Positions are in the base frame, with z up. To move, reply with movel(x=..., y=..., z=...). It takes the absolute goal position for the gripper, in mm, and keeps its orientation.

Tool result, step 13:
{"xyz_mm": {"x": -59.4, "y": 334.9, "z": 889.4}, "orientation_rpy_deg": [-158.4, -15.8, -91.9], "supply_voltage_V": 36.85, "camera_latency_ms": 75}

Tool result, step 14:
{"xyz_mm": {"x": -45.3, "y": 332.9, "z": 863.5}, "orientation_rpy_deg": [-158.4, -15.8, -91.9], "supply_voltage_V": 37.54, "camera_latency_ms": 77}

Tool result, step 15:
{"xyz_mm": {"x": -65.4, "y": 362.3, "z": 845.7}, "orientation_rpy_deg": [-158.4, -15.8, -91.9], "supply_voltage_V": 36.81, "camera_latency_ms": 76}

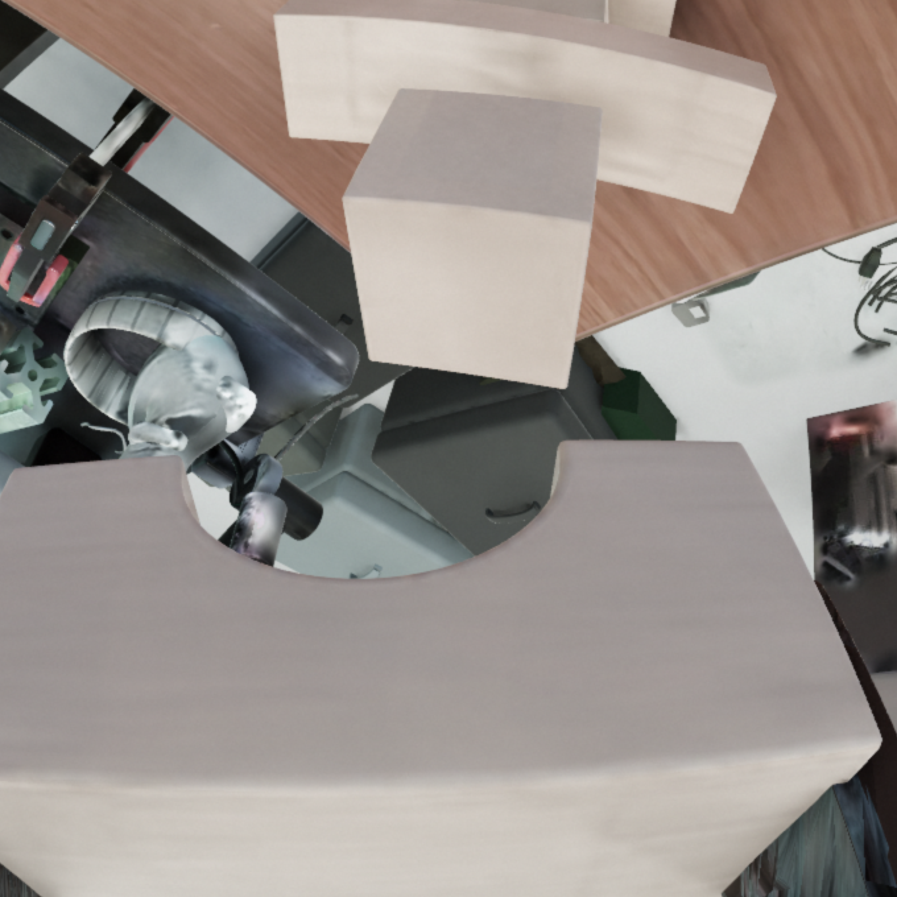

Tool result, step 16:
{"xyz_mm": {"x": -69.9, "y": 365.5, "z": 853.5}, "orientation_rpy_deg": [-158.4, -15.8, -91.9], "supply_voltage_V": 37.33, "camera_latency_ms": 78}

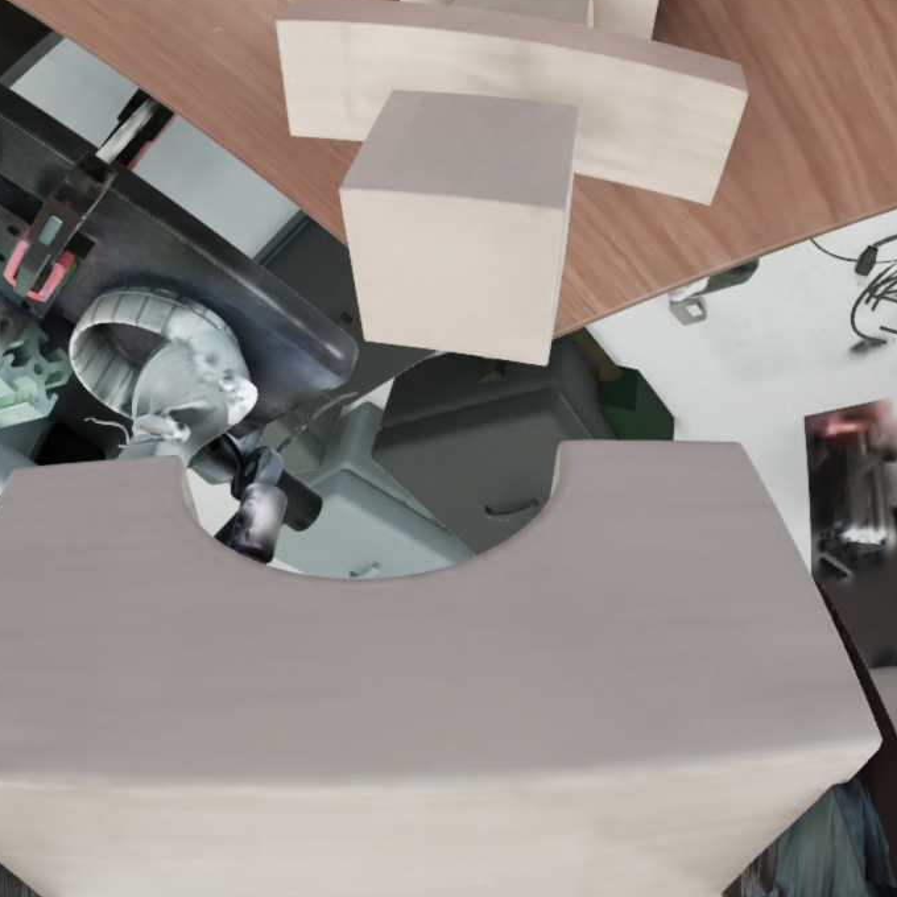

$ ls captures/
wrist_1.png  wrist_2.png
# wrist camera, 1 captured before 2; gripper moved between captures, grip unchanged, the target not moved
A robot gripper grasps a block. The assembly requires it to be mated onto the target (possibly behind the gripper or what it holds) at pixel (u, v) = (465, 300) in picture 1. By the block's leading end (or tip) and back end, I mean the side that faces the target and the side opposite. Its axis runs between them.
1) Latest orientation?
[-158.4, -15.8, -91.9]
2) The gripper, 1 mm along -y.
movel(x=-69.9, y=364.5, z=853.5)
